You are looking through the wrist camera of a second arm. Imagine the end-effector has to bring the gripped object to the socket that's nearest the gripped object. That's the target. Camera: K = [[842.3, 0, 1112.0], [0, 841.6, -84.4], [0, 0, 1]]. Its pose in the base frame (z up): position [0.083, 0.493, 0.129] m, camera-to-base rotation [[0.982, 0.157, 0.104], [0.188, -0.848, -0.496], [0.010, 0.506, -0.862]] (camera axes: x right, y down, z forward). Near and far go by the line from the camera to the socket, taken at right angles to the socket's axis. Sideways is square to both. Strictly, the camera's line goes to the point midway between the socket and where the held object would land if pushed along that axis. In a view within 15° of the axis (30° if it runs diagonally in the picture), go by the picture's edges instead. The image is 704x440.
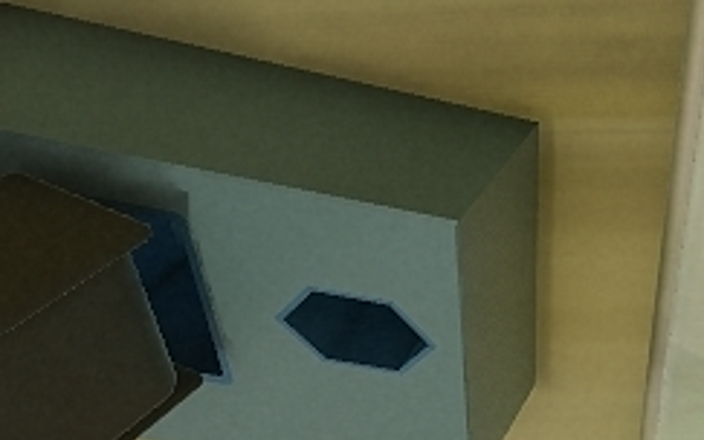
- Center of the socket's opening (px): [123, 291]
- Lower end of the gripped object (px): [126, 277]
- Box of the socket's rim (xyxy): [3, 188, 224, 377]
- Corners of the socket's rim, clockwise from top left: [3, 188], [177, 221], [224, 377], [75, 353]
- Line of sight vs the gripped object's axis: 73 deg
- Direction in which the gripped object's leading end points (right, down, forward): [0.19, -0.45, 0.88]
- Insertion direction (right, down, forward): [-0.01, -0.51, 0.86]
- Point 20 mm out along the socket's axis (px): [4, 397]
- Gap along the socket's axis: 2 mm
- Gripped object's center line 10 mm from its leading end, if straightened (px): [68, 328]
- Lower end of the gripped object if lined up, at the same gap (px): [111, 302]
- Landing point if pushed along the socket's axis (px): [138, 266]
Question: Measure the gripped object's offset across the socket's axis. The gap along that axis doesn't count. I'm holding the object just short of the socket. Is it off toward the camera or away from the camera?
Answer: It's off toward the camera.
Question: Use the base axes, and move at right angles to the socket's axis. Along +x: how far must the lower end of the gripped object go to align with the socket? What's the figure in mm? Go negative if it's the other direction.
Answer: -5
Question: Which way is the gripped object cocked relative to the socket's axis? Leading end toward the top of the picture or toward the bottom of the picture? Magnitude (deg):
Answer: Down, 10 deg
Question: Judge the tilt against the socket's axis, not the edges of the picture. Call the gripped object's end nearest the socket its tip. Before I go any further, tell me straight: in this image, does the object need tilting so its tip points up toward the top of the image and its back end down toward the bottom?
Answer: Yes
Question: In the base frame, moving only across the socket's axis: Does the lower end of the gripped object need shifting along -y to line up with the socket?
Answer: Yes
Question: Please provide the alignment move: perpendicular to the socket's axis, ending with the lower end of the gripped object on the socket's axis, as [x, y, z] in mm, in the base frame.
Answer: [-5.5, -8.3, 0.0]
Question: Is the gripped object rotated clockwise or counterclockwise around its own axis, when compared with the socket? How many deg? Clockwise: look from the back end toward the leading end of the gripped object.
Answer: 0 deg
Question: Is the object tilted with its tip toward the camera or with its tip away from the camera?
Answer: It's tilted 7° with its tip toward the camera.
